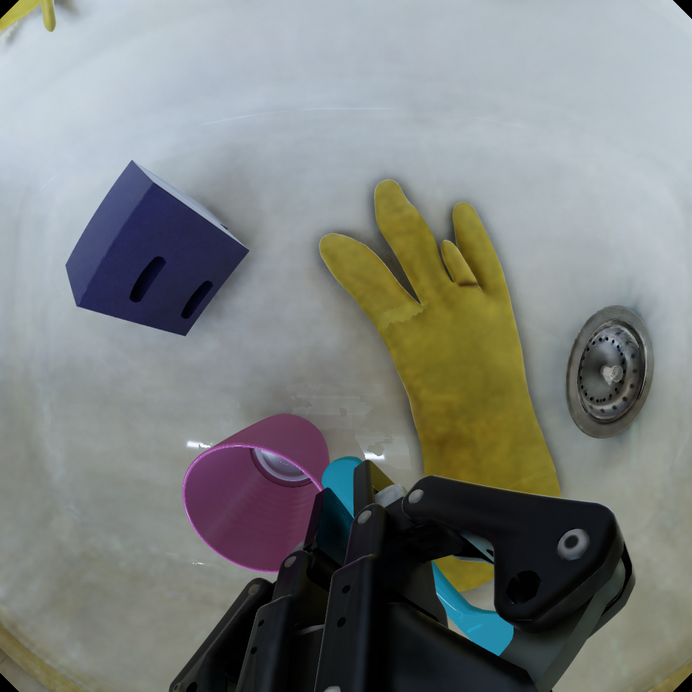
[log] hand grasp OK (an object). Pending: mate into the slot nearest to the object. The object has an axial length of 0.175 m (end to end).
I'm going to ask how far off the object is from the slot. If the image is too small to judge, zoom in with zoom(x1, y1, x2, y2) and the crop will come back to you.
zoom(70, 190, 420, 540)
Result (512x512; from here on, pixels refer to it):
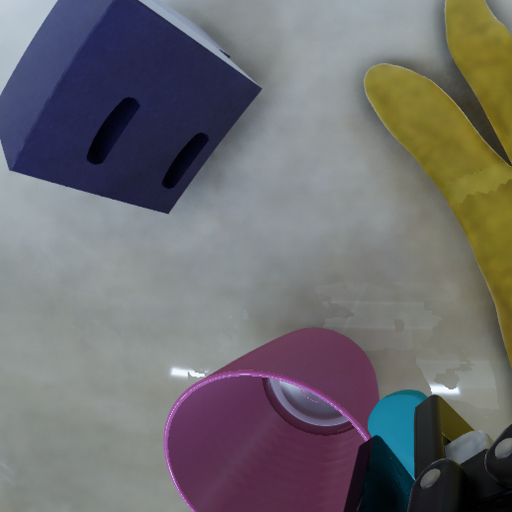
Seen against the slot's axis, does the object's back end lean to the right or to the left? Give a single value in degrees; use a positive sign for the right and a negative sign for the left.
-7
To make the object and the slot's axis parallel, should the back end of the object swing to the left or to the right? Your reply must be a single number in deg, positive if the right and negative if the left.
7
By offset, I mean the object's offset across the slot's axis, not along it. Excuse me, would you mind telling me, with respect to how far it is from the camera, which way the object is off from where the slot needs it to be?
Too far from the camera
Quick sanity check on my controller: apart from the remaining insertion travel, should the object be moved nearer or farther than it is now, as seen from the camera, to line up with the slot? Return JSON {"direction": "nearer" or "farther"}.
{"direction": "nearer"}
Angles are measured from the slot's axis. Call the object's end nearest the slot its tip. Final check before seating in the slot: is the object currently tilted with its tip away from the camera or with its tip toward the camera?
It is tilted with its tip 6° toward the camera.
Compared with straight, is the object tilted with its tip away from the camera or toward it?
It's tilted with its tip toward the camera.
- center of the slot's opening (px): (183, 160)
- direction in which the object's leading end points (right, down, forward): [-0.60, -0.75, 0.27]
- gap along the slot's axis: 114.9 mm
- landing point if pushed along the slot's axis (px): (186, 172)
